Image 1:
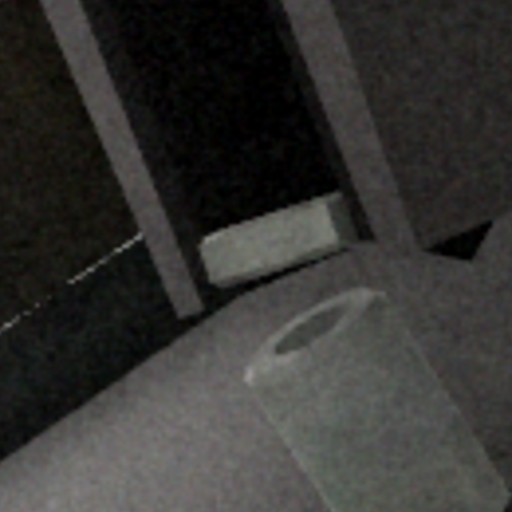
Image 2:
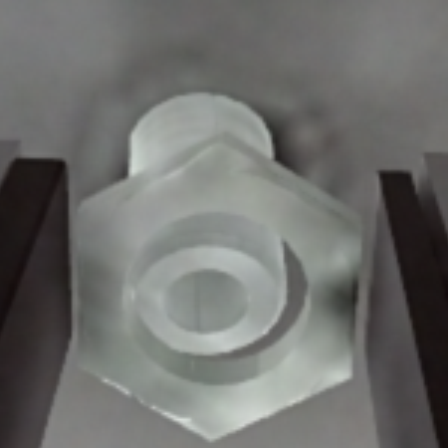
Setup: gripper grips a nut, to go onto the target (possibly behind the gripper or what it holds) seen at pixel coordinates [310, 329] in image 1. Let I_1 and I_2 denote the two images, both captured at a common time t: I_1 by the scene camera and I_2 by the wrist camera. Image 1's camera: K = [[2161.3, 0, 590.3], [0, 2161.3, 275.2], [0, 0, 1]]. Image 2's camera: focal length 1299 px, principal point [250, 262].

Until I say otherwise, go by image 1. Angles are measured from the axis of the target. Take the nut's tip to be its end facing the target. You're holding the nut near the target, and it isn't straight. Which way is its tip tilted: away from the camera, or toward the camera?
toward
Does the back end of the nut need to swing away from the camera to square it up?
No
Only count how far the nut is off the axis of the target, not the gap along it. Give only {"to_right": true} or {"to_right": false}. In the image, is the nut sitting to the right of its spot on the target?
{"to_right": true}
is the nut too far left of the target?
no
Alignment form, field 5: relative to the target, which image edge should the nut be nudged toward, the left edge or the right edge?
Left edge
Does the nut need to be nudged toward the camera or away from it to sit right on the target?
Toward it
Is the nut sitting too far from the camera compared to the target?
Yes
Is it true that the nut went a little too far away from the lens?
Yes
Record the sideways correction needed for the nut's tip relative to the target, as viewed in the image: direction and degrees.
Right, 14.2°
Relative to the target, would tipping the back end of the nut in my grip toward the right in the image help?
No
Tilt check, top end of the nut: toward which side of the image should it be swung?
Left
